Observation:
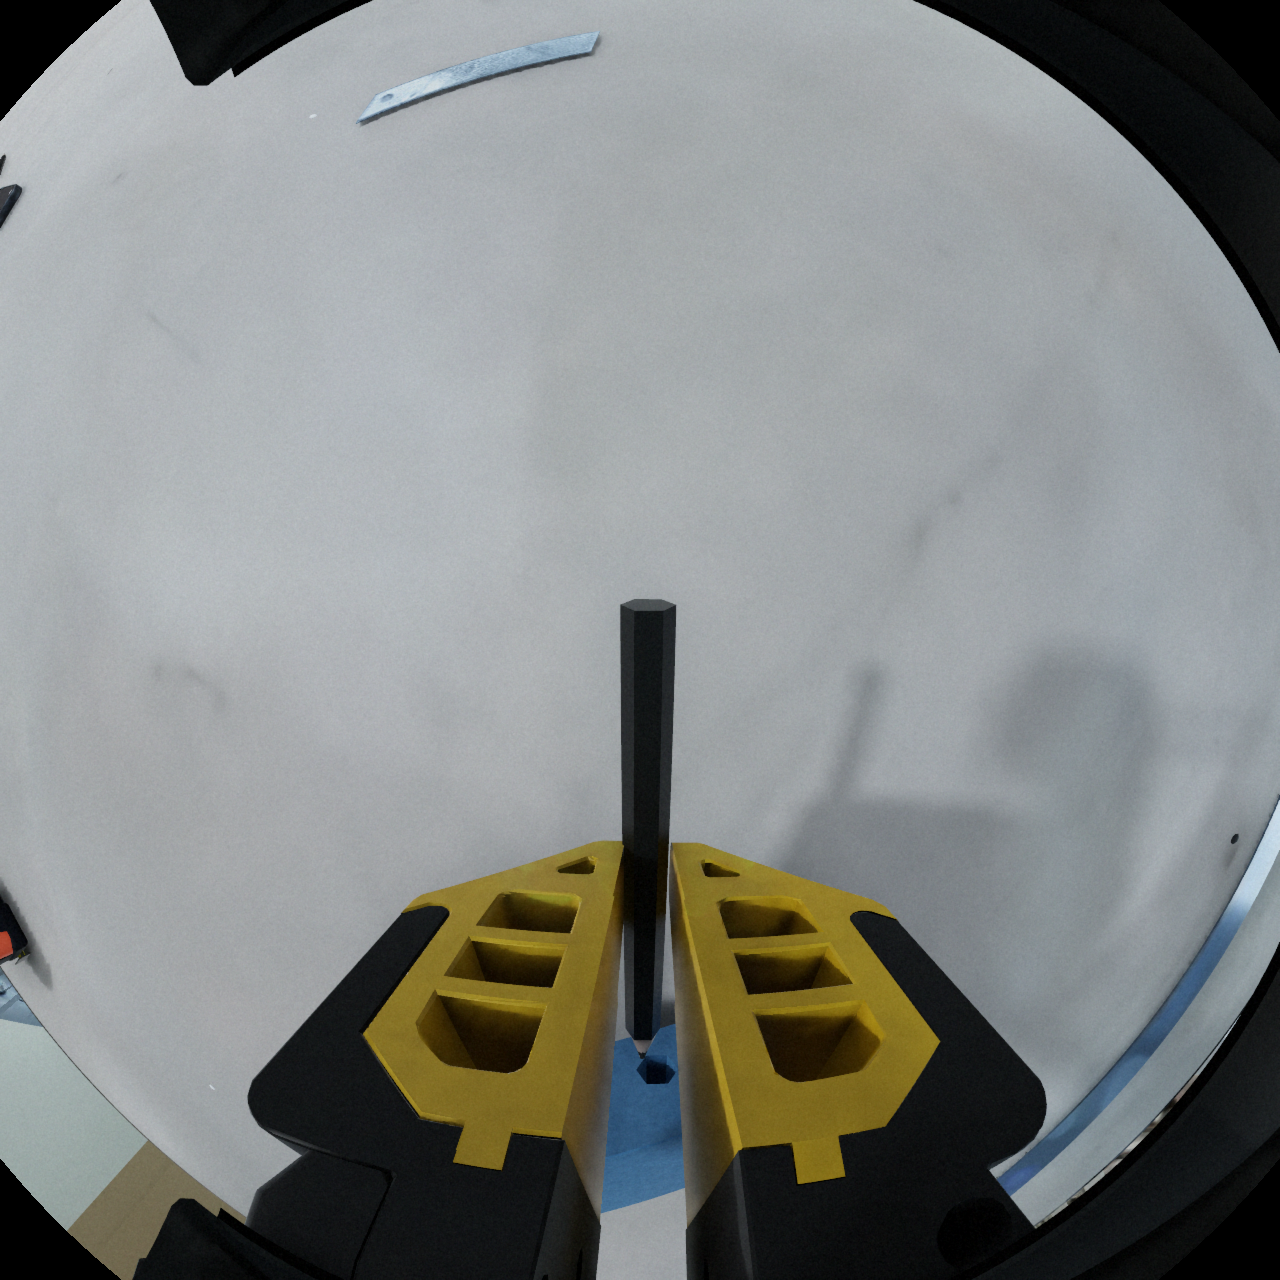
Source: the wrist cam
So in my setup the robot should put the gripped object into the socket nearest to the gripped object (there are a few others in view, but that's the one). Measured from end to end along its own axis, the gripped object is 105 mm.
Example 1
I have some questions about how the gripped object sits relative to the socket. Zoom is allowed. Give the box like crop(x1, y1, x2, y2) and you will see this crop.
crop(570, 990, 740, 1160)
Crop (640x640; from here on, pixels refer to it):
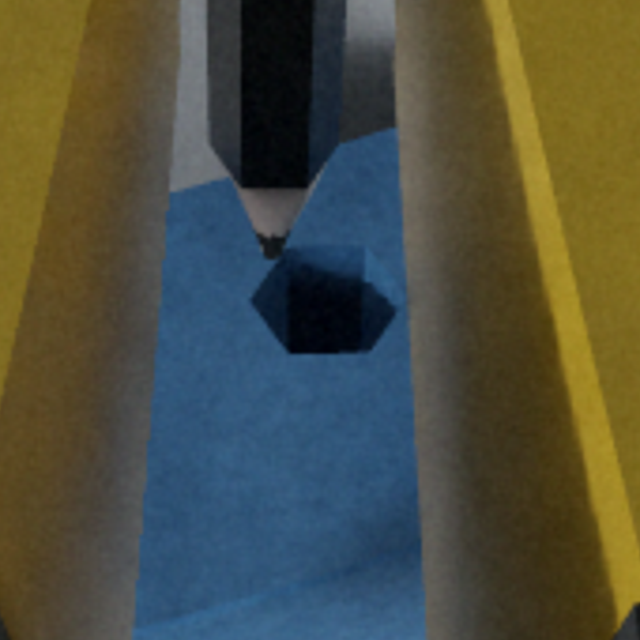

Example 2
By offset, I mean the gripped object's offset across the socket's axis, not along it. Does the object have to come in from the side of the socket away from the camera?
No

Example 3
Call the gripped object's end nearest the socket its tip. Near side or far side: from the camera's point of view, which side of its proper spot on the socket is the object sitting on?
Near side

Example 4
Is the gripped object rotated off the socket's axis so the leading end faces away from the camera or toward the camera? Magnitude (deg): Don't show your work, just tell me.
0°

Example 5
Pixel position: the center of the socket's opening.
[328, 299]

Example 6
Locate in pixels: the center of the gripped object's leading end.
[272, 252]

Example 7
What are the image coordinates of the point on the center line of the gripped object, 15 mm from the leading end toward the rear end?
[274, 127]

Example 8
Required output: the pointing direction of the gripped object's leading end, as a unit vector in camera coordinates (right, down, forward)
[-0.01, 0.95, 0.30]

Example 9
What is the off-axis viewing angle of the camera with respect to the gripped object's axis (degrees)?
31°

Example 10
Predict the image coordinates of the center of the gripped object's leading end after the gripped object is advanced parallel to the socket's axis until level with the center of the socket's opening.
[272, 326]

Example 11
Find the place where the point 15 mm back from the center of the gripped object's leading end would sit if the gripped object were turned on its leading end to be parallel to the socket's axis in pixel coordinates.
[271, 126]
